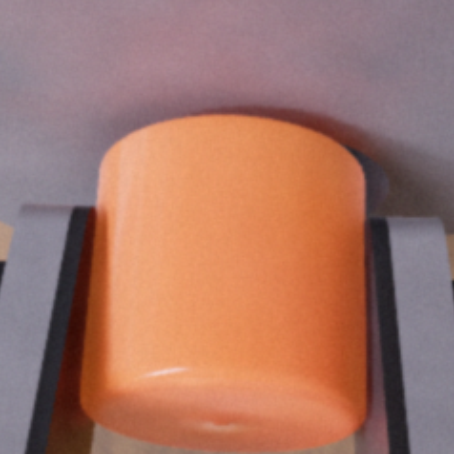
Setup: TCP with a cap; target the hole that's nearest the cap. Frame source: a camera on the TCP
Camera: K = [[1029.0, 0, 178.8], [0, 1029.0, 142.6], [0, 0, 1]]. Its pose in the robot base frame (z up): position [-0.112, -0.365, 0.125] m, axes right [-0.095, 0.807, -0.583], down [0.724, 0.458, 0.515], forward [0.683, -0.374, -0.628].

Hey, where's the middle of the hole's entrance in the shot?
(259, 188)

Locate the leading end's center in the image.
(231, 181)

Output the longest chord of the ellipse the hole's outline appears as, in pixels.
256

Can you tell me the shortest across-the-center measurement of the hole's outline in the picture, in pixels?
104

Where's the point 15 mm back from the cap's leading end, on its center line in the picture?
(225, 320)

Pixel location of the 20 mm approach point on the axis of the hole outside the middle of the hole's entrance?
(253, 366)

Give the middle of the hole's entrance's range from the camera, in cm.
11.5 cm

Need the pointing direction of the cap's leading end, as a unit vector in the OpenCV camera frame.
[0.06, -0.87, 0.49]

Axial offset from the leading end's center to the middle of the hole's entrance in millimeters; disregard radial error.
3 mm

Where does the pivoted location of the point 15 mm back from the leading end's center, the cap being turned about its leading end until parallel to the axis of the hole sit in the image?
(224, 322)

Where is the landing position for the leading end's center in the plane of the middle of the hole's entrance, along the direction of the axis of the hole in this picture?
(232, 155)

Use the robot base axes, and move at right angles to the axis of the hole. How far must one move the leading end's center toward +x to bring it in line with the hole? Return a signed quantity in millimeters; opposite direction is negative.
7

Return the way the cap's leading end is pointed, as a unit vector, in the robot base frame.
[-0.31, -0.53, -0.79]

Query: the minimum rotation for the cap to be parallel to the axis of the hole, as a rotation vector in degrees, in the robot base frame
[0, 2, -2]

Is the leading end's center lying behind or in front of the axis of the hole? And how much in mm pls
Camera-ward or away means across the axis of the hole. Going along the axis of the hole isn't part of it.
8 mm in front

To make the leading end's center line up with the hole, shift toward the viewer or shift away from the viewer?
Away

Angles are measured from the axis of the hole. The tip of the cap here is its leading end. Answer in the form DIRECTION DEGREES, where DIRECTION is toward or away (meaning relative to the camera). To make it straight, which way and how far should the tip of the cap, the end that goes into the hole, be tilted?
toward 3

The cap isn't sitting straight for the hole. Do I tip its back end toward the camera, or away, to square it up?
Away
